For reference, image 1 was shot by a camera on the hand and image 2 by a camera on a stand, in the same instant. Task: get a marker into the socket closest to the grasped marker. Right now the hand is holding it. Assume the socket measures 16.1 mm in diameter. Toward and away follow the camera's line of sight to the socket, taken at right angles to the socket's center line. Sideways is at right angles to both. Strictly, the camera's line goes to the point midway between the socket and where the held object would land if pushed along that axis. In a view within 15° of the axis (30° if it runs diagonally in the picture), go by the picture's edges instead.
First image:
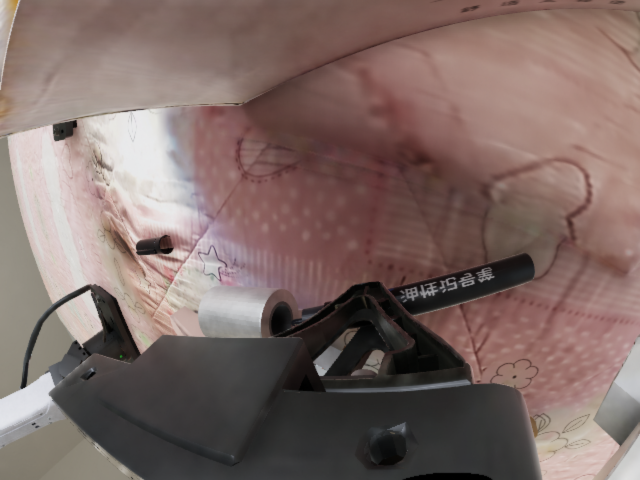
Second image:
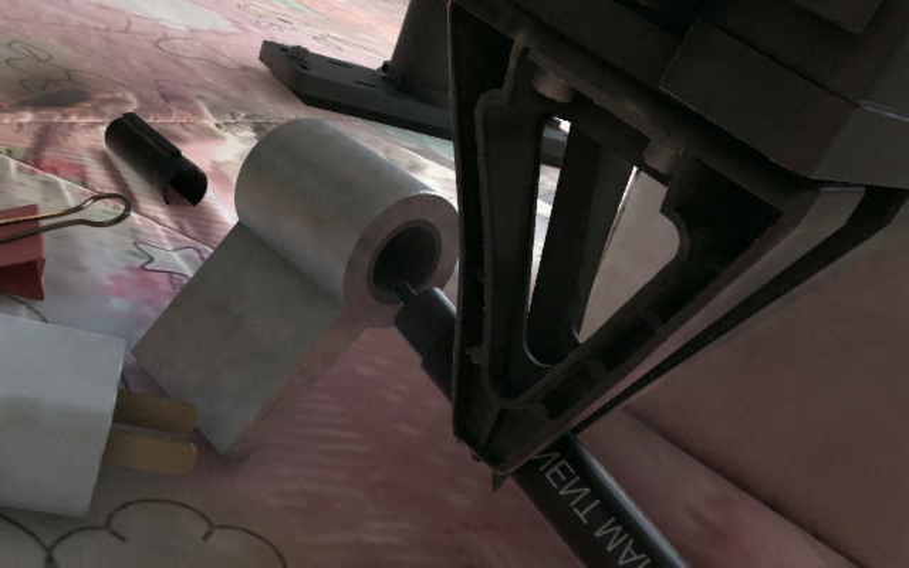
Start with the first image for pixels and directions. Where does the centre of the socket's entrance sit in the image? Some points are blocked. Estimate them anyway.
x=281, y=322
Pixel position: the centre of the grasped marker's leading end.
x=291, y=323
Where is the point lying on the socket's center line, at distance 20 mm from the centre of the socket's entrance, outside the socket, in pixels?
x=321, y=326
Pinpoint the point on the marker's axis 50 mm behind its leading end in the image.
x=400, y=302
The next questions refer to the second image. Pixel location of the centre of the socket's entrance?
x=405, y=262
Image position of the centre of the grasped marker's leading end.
x=395, y=283
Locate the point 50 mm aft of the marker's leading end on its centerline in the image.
x=557, y=474
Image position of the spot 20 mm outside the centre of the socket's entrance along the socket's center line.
x=470, y=310
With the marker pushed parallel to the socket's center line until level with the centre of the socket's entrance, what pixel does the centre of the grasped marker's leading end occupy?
x=389, y=278
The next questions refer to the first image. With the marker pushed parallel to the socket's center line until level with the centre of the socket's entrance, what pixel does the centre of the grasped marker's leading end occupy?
x=287, y=323
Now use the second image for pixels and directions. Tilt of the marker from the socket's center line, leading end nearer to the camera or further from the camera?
nearer
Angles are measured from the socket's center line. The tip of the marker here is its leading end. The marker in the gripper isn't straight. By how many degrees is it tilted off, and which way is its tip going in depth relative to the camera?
12°, tip toward the camera
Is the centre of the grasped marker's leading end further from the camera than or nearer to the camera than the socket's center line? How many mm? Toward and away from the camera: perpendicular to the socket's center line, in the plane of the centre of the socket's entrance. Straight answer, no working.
nearer, 1.2 mm
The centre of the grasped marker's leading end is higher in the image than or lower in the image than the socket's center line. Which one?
lower
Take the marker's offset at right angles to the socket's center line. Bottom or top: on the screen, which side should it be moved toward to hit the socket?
top
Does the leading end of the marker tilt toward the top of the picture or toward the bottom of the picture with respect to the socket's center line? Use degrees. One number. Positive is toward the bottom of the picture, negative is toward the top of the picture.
-12
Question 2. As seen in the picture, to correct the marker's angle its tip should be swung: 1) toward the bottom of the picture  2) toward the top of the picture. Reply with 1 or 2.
1
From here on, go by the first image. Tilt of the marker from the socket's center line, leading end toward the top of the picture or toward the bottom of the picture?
down
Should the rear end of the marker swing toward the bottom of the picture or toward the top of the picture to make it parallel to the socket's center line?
down
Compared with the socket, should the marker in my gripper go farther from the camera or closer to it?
It should go closer to the camera.
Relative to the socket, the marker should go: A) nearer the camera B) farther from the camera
A
